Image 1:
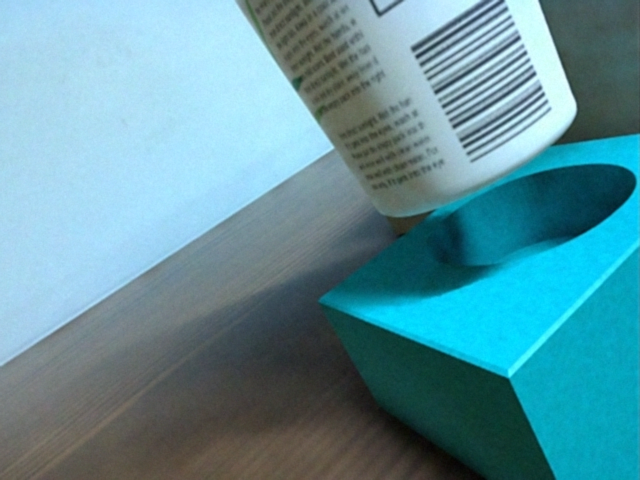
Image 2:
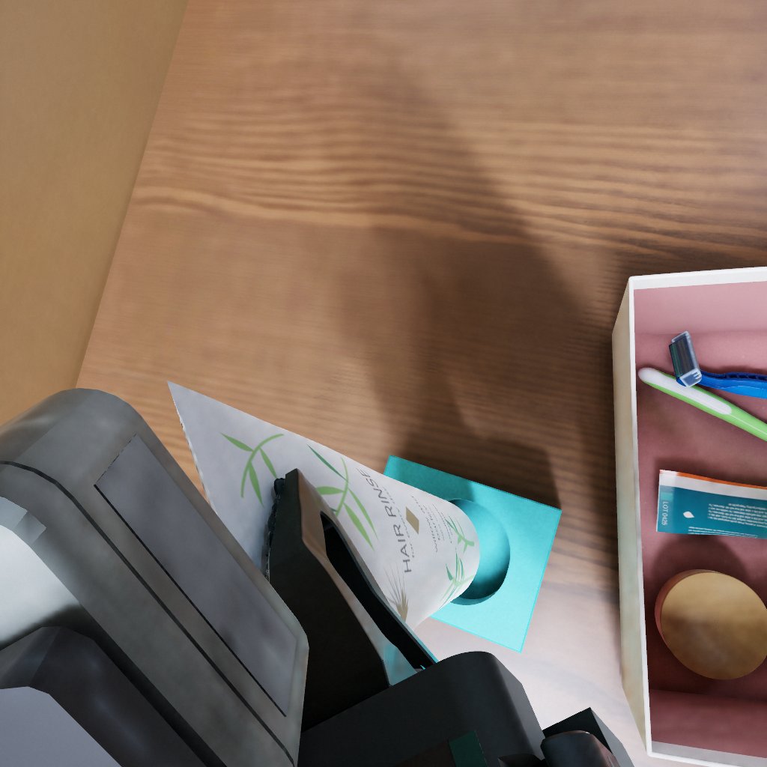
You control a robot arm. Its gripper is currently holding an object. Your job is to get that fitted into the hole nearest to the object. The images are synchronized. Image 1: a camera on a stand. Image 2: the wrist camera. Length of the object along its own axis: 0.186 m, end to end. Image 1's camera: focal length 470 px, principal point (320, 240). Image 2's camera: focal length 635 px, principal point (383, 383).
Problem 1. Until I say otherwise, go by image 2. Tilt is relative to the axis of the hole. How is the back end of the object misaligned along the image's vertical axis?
Tilted up
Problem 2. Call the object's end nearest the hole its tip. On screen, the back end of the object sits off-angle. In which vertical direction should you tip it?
Down
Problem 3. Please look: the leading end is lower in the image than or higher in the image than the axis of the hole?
Higher
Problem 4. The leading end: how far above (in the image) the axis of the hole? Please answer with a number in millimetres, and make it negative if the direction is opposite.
1.2
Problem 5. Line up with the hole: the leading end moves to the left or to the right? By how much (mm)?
11.3 mm right
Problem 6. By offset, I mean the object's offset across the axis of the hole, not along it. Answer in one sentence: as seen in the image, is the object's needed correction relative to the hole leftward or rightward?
Its needed correction is rightward.
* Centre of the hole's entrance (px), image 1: (519, 211)
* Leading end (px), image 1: (469, 161)
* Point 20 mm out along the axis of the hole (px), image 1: (492, 143)
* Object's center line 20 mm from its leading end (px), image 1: (428, 86)
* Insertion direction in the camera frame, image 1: [0.47, 0.84, 0.28]
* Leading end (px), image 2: (429, 550)
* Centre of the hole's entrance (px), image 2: (459, 550)
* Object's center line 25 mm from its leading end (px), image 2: (416, 549)
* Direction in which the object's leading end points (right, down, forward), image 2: [0.29, 0.26, 0.92]
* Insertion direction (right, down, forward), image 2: [0.26, 0.19, 0.95]
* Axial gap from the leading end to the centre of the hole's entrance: 20.6 mm
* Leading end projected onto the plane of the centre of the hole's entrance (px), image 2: (437, 548)
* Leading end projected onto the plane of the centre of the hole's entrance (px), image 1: (500, 234)
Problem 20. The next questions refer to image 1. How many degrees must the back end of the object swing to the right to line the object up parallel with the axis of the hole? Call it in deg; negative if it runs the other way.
4
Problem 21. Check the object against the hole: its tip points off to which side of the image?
Right
